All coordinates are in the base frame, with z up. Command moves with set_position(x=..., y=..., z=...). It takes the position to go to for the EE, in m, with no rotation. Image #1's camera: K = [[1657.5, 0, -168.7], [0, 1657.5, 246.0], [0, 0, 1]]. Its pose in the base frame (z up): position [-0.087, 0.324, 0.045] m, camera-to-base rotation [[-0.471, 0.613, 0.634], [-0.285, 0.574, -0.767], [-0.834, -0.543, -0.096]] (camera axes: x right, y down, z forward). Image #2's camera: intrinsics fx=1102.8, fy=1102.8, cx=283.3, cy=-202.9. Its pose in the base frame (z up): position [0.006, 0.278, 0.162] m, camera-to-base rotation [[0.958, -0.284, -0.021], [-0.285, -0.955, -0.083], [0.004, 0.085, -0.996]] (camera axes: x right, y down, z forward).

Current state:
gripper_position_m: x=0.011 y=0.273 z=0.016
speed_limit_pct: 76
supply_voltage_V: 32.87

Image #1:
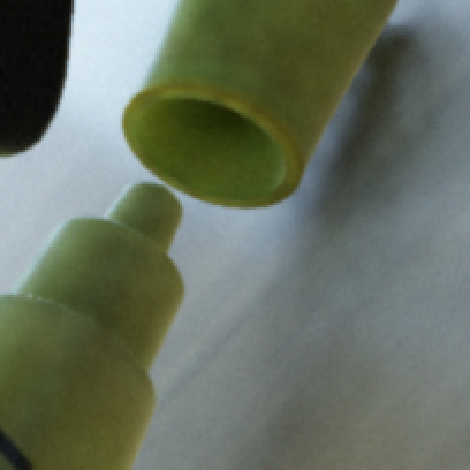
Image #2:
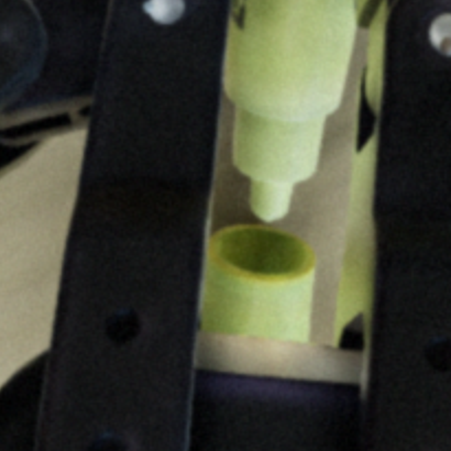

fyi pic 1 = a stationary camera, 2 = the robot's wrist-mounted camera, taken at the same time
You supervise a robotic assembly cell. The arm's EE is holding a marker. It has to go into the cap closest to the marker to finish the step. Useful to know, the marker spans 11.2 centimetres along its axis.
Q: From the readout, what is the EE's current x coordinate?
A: 0.011
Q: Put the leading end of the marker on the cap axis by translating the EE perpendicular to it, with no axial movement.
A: set_position(x=0.011, y=0.273, z=0.014)
